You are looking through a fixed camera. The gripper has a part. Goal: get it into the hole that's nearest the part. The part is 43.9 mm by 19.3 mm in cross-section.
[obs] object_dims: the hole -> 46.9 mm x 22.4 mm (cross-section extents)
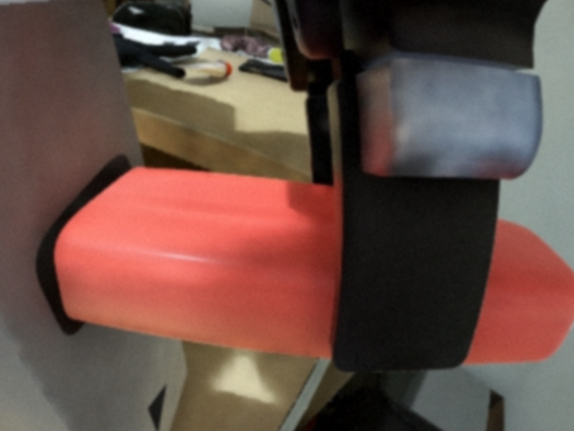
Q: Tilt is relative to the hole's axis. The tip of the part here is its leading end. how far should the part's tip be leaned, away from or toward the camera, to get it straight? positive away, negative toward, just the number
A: +2.9°
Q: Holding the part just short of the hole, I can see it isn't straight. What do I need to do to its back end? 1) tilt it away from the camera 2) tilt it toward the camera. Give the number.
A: 2
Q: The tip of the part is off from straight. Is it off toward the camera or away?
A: toward
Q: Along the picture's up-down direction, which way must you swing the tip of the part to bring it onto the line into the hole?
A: Downward
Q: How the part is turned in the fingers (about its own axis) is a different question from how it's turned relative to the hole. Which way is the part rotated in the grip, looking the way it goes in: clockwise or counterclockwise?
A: counterclockwise
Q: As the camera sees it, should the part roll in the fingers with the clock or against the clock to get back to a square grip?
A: with the clock
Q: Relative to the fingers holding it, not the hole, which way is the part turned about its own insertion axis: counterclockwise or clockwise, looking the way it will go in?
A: Counterclockwise
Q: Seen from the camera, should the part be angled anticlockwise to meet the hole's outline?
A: Yes
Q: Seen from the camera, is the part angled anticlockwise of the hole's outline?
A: No
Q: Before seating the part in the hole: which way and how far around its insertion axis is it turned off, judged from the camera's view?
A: clockwise 7.7°
